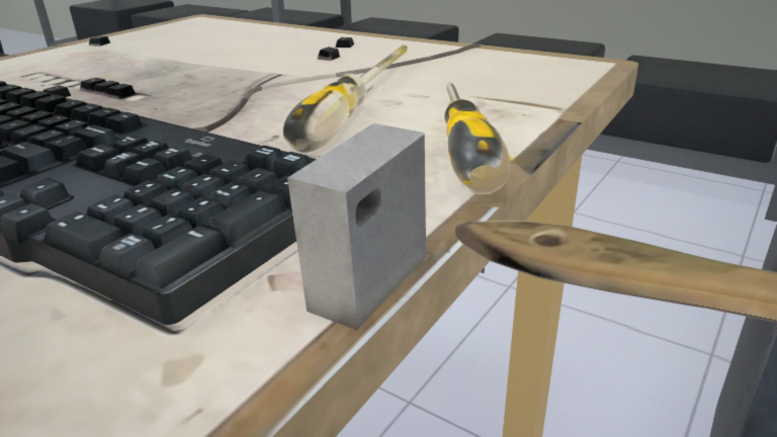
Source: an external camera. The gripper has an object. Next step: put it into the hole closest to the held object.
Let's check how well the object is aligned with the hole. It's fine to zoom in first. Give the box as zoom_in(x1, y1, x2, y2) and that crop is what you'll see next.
zoom_in(300, 40, 660, 400)
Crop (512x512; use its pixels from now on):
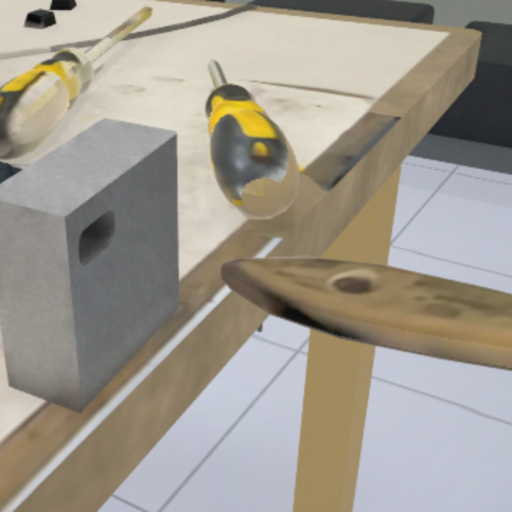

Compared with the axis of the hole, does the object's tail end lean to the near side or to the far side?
Near side

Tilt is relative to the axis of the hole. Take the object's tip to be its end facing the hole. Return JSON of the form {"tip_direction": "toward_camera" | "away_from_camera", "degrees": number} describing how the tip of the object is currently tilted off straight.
{"tip_direction": "away_from_camera", "degrees": 12}

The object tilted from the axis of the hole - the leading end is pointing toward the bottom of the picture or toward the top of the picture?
Down

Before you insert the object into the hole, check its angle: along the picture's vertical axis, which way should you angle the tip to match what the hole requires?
Up
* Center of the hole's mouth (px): [97, 237]
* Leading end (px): [223, 271]
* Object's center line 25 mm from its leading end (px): [321, 290]
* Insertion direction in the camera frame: [-0.86, -0.23, 0.46]
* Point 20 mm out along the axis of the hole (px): [167, 255]
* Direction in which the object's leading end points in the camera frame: [-0.76, -0.14, 0.63]
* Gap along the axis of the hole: 35 mm
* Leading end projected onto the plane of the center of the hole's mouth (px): [97, 238]
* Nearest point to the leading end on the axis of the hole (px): [223, 270]
